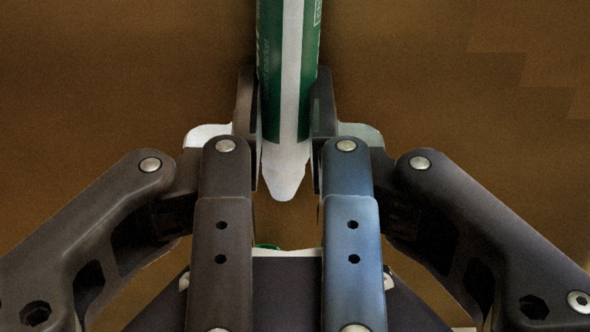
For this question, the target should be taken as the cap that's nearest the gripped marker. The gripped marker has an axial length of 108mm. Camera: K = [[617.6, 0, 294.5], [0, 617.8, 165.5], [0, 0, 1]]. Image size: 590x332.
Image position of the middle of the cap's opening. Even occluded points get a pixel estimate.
[264, 259]
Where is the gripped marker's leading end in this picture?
[282, 193]
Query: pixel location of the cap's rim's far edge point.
[264, 244]
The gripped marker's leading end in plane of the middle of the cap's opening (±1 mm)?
no
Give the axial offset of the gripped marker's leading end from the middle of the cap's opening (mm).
30.9 mm
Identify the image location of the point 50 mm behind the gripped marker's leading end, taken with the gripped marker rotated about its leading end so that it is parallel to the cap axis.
[285, 66]
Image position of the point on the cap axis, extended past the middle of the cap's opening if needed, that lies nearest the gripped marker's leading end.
[264, 197]
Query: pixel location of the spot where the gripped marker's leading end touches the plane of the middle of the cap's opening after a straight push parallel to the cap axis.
[281, 255]
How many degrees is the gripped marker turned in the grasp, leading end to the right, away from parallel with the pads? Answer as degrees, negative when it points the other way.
-0.6
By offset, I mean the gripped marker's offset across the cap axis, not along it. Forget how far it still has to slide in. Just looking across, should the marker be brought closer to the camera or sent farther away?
closer
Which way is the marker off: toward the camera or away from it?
Away from the camera, 2.2 mm.
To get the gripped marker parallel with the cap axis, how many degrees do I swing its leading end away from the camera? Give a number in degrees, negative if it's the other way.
-1.2
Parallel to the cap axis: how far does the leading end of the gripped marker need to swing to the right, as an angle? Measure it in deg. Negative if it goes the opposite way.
0.6
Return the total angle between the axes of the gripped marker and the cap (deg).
1.3°
